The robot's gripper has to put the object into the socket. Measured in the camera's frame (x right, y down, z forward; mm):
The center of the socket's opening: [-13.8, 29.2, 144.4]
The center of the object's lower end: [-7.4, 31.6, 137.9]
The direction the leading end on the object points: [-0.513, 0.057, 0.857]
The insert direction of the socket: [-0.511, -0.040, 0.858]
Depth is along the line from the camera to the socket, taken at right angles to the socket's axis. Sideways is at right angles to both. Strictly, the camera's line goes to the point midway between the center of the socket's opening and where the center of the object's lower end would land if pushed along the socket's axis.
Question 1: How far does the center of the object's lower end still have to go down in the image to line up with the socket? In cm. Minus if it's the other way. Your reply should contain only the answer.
-0.07
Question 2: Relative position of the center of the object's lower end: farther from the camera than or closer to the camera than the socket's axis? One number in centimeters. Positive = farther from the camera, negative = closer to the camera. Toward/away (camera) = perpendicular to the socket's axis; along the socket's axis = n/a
0.29
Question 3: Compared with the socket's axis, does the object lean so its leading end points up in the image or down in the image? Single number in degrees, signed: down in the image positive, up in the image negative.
5
